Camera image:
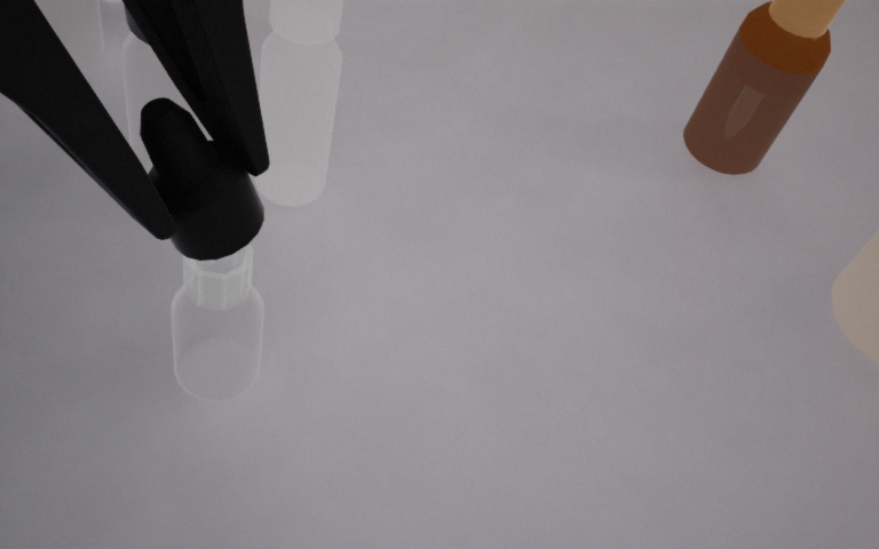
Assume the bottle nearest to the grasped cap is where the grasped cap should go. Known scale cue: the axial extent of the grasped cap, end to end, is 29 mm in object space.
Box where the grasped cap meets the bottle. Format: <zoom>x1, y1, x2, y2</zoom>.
<zoom>20, 0, 350, 330</zoom>
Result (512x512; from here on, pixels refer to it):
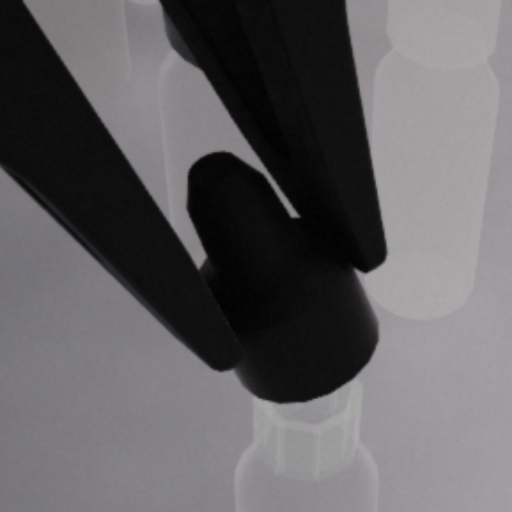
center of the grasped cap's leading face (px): (307, 346)
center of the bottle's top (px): (309, 391)
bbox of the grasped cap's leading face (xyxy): [236, 292, 379, 403]
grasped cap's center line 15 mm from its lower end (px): (263, 260)
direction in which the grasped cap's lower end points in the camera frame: [0.15, 0.62, 0.77]
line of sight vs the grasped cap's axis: 47.3 degrees
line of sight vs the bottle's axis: 39.6 degrees
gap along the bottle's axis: 11.4 mm
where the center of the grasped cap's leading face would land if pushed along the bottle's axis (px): (307, 404)
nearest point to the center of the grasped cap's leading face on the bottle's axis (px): (309, 332)
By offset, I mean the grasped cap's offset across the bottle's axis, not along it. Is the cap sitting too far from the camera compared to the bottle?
No
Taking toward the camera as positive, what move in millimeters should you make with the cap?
-2.3 mm
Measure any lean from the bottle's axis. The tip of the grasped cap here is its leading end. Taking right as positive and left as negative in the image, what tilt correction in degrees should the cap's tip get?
-19.5°
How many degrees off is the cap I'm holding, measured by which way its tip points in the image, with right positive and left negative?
19.5°
